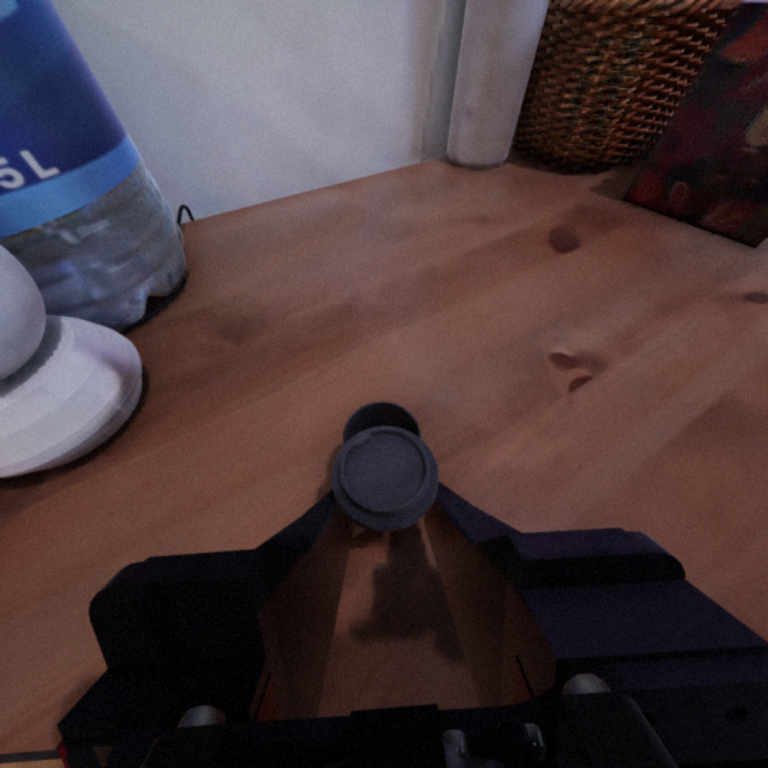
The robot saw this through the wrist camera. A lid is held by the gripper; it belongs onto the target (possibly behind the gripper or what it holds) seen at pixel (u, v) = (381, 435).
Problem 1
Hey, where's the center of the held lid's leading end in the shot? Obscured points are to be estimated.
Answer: (385, 475)
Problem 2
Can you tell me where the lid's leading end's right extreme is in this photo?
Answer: (437, 472)
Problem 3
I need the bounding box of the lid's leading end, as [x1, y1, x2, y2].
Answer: [332, 429, 438, 532]
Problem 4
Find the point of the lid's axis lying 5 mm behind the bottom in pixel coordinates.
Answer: (384, 469)
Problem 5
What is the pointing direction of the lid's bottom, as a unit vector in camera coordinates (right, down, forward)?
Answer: [0.03, 0.63, 0.77]
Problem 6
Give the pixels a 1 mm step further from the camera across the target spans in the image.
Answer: 2.3
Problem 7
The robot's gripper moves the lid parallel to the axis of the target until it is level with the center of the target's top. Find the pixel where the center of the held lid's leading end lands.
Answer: (385, 479)
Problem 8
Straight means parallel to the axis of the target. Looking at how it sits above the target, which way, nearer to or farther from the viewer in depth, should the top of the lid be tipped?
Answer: Toward the viewer
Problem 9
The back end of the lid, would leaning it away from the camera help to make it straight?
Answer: No
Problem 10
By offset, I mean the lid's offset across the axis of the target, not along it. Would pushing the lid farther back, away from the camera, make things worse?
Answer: No
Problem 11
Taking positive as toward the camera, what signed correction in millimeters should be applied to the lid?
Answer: -18 mm
